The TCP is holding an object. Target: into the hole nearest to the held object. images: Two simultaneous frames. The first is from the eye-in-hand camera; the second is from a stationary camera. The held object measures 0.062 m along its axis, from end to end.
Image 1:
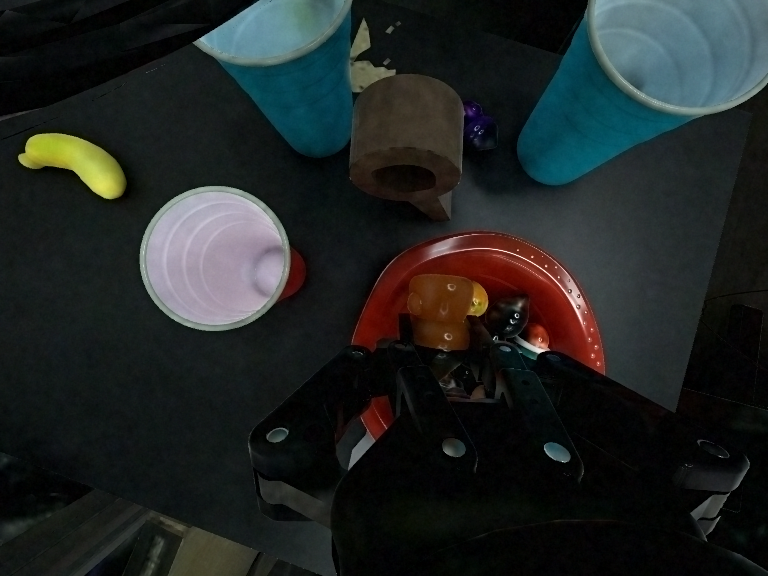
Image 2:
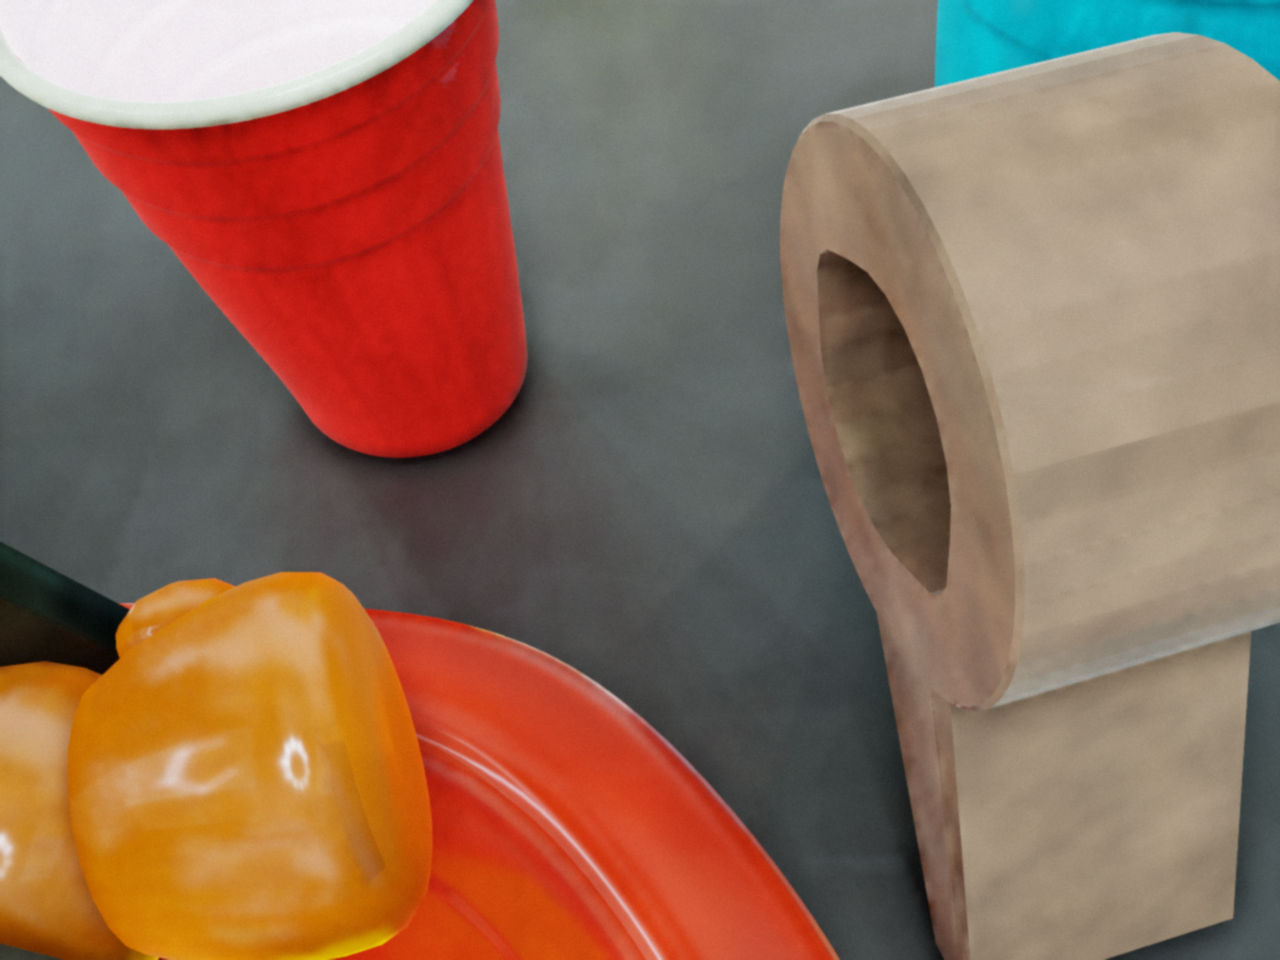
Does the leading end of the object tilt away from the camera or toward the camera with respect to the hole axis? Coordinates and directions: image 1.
Toward
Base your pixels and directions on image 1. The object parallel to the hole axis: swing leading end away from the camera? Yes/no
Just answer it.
Yes
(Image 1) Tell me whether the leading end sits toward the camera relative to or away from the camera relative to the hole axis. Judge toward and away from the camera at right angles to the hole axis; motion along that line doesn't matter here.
Toward
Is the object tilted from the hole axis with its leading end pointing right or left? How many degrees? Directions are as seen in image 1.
Right, 1°
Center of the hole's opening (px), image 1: [404, 179]
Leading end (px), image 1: [440, 275]
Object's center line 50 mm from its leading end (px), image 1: [435, 361]
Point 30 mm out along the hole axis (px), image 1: [401, 227]
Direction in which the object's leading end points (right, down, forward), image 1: [0.06, -1.00, 0.03]
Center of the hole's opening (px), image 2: [877, 419]
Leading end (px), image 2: [399, 731]
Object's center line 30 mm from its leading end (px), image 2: [85, 826]
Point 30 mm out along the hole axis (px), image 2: [622, 487]
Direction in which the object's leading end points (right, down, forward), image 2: [0.96, -0.28, 0.07]
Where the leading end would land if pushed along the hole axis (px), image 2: [973, 569]
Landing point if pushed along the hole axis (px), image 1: [445, 179]
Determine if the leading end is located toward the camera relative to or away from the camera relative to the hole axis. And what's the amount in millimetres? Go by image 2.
Toward, 17 mm
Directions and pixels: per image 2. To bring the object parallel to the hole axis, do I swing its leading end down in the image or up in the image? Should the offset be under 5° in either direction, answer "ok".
ok
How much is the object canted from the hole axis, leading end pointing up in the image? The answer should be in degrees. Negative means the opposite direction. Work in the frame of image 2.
1
